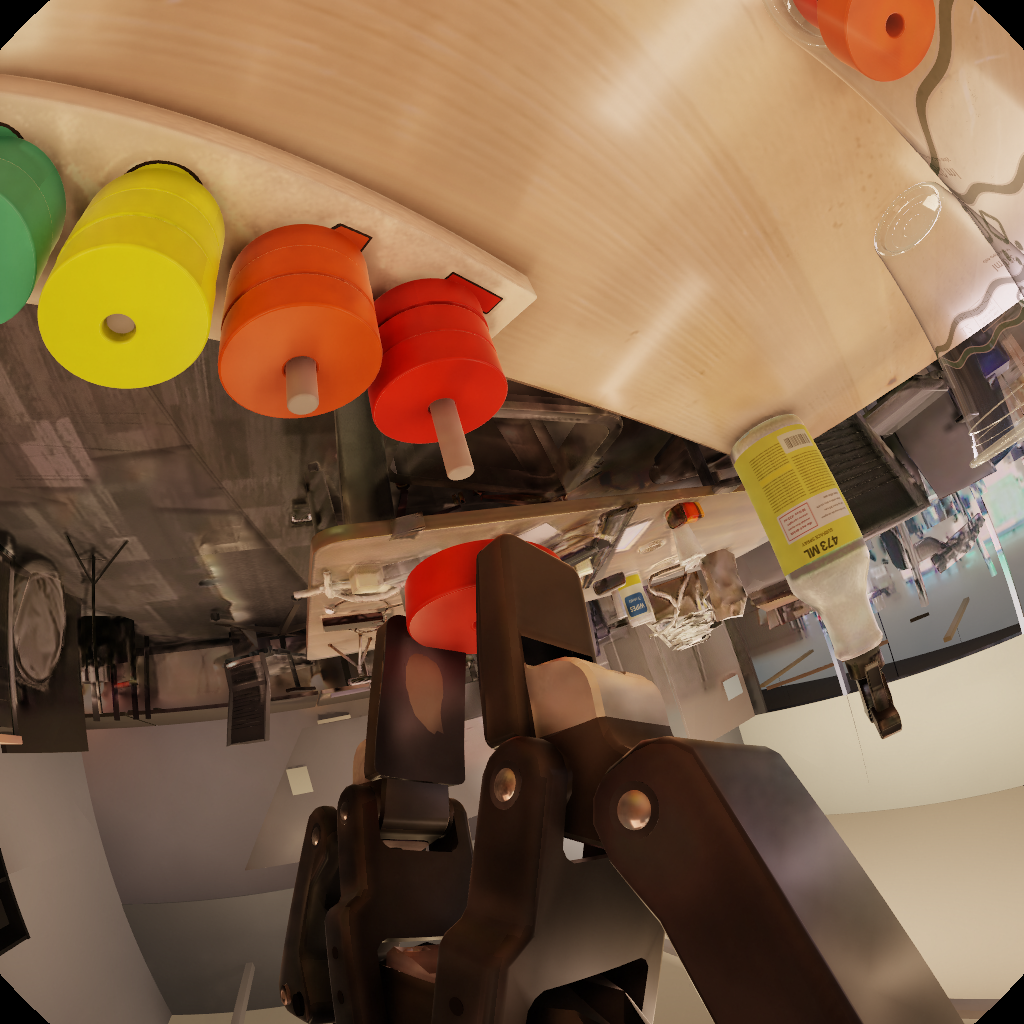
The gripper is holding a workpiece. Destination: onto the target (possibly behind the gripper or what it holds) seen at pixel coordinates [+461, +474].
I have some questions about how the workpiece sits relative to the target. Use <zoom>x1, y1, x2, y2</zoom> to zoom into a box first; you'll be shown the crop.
<zoom>370, 420, 610, 660</zoom>
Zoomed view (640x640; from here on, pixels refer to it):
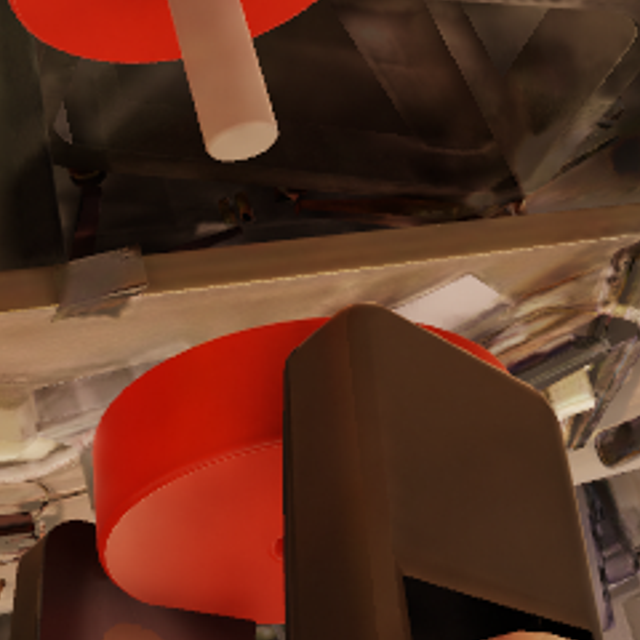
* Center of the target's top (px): x=244, y=144
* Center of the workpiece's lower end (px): x=306, y=436
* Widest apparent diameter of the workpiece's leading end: 428 px
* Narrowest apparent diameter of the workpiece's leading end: 209 px
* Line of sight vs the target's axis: 64°
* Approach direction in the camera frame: [-0.29, -0.89, 0.35]
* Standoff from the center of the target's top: 0.0274 m
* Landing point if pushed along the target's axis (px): x=227, y=158
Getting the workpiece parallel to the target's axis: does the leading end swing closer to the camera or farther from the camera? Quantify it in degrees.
Closer, 16°
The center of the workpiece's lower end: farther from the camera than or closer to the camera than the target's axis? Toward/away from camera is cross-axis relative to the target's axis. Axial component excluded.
Farther
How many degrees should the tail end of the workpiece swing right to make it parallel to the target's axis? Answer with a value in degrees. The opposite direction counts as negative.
+7
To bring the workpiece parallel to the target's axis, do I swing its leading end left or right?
Left
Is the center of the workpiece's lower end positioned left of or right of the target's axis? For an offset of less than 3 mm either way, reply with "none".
none
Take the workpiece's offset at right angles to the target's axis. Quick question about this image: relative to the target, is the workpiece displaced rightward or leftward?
It's displaced leftward.
